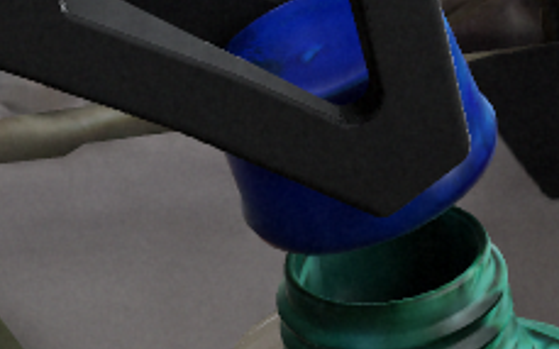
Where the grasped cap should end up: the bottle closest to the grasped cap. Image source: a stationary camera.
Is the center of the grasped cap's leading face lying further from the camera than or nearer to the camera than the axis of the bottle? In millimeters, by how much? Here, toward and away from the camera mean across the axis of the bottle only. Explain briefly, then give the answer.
Bottom at (373, 174), bottle at (385, 251)
Gap along the axis ≈ 11.5 mm
Pushed straight on, it lands at (385, 249)
Its miss has a component of 1.4 px further from the camera
Scale that way ≈ 3.97 px/mm
Offset = 1.4 / 3.97 = 0.4 mm
So: further, 0.4 mm
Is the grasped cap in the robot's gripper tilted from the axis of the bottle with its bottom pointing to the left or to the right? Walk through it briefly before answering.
Bottom at (373, 174)
20 mm back along its center line: (319, 47)
If it were straight, that would be at (351, 38)
The difference has a component of 33.1 px to the left
At about 7.94 px/mm, that's 33.1 / 7.94 = 4.2 mm
Its upper end leans asin(4.2 / 20) = 12° that way, so its bottom points to the right
So: right
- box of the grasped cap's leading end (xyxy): [247, 94, 500, 257]
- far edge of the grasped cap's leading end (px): (361, 108)
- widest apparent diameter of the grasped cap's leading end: 269 px
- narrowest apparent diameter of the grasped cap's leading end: 135 px
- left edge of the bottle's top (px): (282, 267)
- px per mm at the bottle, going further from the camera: 4.0
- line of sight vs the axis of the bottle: 59°
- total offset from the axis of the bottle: 0.4 mm
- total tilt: 12°
